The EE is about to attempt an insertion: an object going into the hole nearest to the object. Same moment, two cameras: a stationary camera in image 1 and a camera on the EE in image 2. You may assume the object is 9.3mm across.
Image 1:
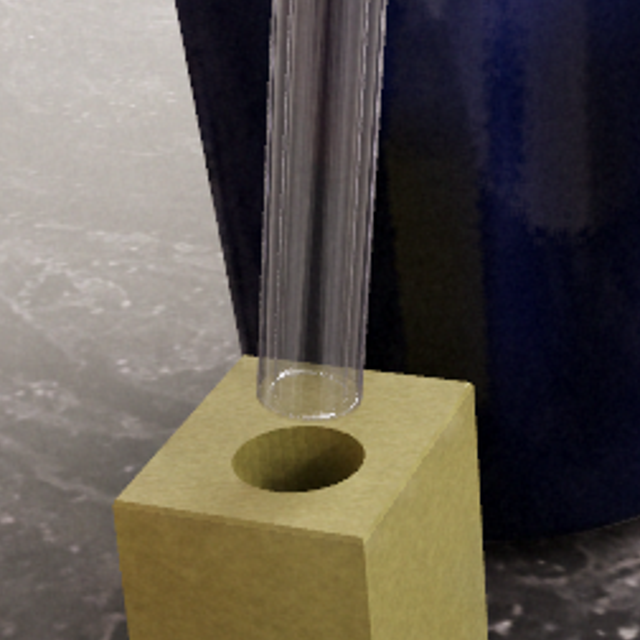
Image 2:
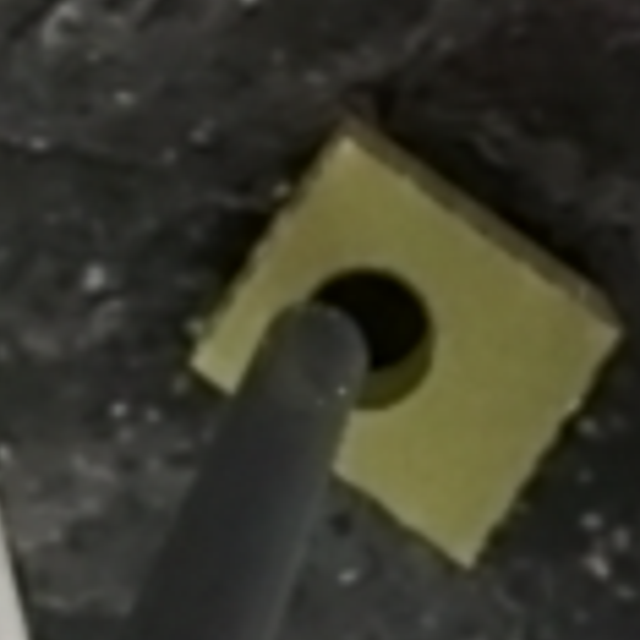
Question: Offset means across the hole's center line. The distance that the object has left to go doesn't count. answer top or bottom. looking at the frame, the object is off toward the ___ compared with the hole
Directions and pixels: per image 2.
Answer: bottom
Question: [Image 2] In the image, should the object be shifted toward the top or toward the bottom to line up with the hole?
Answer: Toward the top
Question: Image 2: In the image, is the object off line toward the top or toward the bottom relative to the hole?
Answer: Toward the bottom
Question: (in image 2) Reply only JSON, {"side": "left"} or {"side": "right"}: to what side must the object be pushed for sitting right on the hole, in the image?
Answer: {"side": "right"}
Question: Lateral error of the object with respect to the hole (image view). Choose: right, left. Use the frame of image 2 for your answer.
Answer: Left
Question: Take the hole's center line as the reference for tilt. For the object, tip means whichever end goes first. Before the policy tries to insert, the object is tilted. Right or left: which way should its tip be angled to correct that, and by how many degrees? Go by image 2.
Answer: Left, 4 degrees
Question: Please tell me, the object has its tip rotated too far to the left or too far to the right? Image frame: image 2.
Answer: Too far to the right.
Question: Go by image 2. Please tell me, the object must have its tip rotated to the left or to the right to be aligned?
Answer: To the left.
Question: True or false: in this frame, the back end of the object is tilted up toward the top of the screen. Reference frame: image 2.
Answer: False
